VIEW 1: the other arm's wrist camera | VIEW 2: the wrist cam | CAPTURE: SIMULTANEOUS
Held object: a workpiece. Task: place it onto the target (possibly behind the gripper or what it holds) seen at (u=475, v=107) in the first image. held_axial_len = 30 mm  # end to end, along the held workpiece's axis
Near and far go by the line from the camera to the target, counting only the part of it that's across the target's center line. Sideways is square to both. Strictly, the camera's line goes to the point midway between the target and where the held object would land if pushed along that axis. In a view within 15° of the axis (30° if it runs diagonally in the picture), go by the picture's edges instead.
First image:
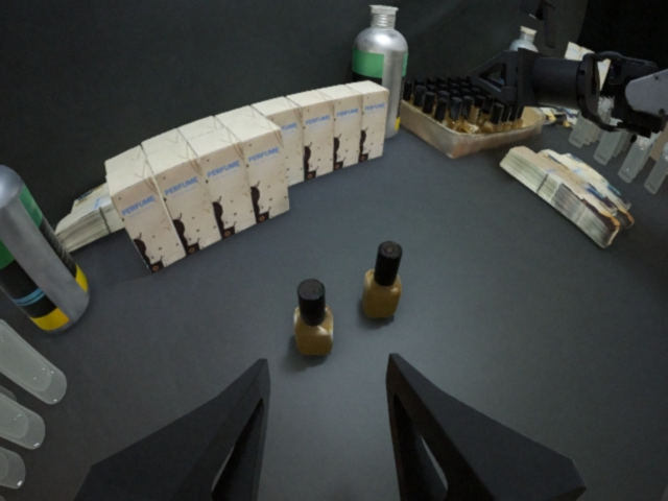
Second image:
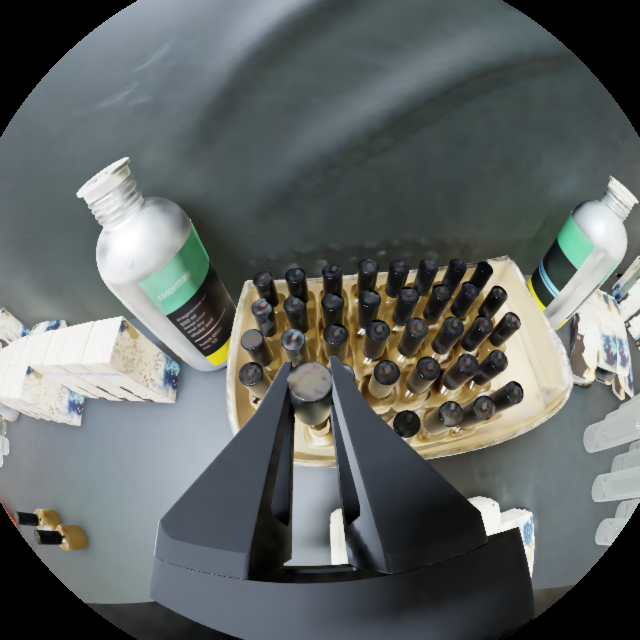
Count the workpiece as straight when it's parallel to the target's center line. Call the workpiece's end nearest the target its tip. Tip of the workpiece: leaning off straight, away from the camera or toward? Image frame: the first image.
Toward
